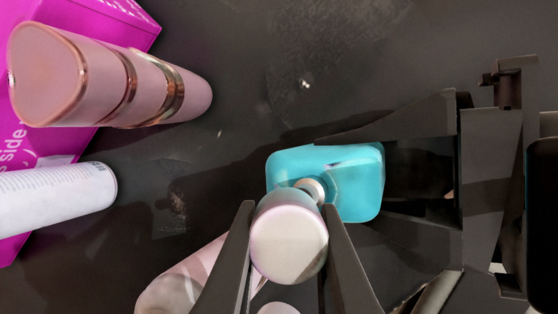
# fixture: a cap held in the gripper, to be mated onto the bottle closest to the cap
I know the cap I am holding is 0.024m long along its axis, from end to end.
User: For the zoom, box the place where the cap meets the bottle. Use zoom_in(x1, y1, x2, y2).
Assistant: zoom_in(210, 150, 330, 270)
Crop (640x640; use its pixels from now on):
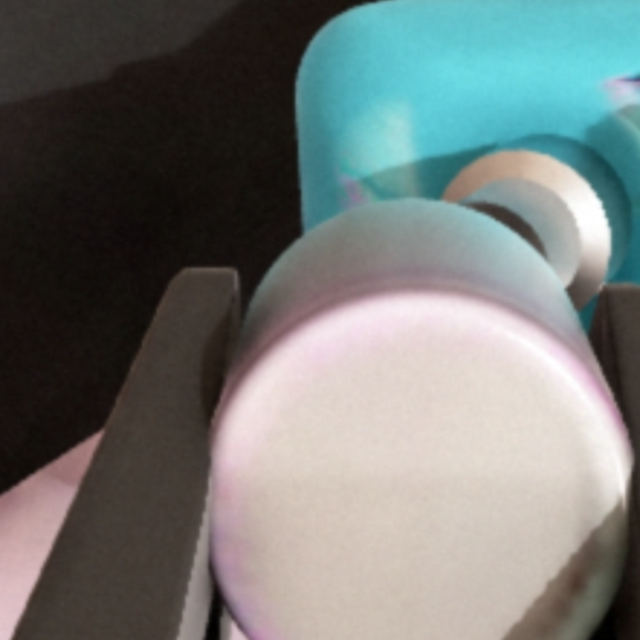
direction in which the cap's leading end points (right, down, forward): [0.01, -0.09, 1.00]
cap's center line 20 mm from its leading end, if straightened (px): (291, 478)
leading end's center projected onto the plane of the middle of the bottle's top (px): (492, 299)
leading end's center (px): (410, 372)
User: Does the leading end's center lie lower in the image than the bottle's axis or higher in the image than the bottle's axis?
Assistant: lower
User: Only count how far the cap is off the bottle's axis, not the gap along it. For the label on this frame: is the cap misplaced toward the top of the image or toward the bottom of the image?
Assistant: Bottom
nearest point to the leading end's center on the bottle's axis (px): (398, 340)
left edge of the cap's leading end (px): (236, 371)
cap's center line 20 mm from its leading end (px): (416, 482)
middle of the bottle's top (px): (481, 271)
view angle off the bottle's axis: 20°
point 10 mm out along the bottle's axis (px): (441, 304)
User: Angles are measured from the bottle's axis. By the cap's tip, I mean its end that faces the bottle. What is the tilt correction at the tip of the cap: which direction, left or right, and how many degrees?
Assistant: Right, 18°
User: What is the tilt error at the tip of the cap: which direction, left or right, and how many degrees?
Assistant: Left, 18°
